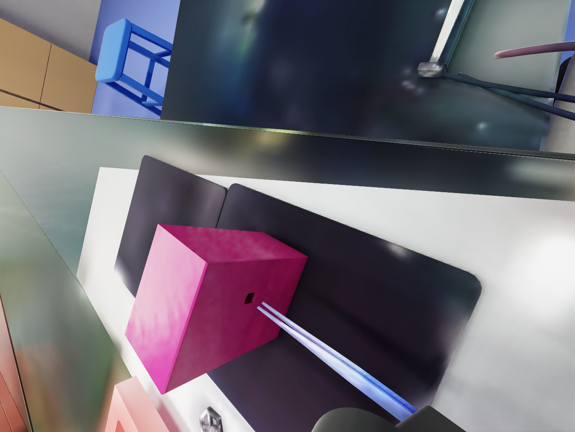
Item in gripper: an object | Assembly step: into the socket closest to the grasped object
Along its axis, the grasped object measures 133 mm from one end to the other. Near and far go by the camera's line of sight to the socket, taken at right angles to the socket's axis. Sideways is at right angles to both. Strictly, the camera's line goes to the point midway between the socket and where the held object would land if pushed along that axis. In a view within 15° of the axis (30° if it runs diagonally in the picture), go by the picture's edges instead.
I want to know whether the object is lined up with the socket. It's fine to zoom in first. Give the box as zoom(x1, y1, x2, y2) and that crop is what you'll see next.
zoom(210, 280, 320, 390)
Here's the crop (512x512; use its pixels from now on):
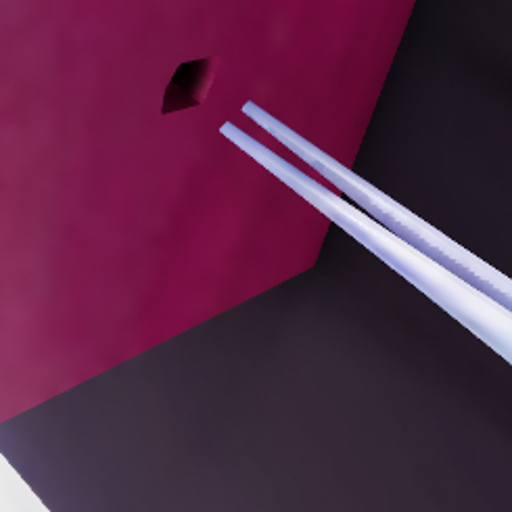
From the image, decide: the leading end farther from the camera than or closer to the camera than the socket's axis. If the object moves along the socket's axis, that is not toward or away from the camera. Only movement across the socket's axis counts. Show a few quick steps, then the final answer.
Leading end at [234, 116], socket at [189, 84]
Gap along the axis ≈ 9.7 mm
Pushed straight in, it lands at [170, 65]
Its miss has a component of 27.6 px closer to the camera
Scale that way ≈ 5.06 px/mm
Offset = 27.6 / 5.06 = 5.5 mm
=> closer
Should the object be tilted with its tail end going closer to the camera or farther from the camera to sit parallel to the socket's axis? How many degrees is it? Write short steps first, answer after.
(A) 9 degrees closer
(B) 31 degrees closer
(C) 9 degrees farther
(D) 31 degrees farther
If it were straight, the object would be seen about 61° from end-on
It's seen about 70° from end-on
Its tail end leans 70 - 61 = 9° farther from the camera, so its leading end points closer to the camera
=> A
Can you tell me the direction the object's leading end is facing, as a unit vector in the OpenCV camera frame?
[-0.81, -0.42, 0.42]
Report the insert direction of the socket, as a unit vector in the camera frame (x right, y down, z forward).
[-0.75, -0.34, 0.56]
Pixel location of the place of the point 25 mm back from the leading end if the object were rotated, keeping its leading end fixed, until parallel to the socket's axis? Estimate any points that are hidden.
[432, 273]
